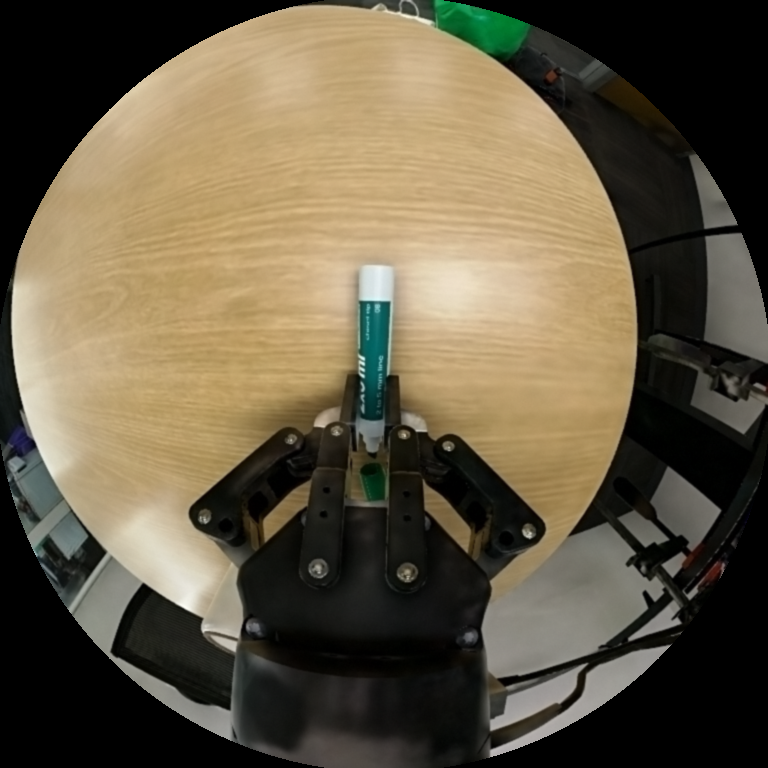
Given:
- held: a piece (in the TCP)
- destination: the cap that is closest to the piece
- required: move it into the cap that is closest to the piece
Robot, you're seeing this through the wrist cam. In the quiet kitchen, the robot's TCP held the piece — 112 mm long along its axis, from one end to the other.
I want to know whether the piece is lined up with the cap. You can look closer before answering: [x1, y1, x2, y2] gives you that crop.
[330, 380, 430, 480]
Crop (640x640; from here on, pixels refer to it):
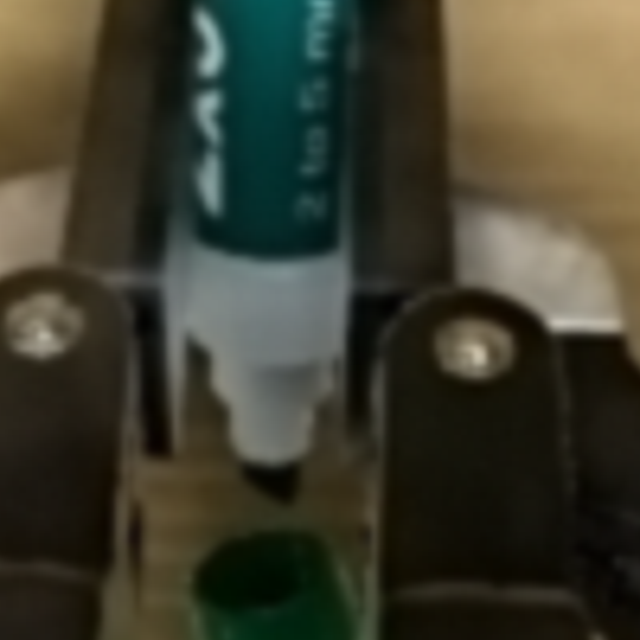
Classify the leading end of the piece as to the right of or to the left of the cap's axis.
right
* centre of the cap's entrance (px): [260, 569]
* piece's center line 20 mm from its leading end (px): [283, 319]
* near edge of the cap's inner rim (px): [271, 607]
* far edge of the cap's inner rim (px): [250, 534]
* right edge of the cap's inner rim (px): [325, 551]
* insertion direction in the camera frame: [0.22, 0.93, 0.31]
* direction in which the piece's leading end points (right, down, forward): [-0.04, 0.95, 0.32]
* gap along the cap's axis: 8.2 mm
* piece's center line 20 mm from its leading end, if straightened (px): [229, 323]
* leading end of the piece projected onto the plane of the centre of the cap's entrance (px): [298, 561]
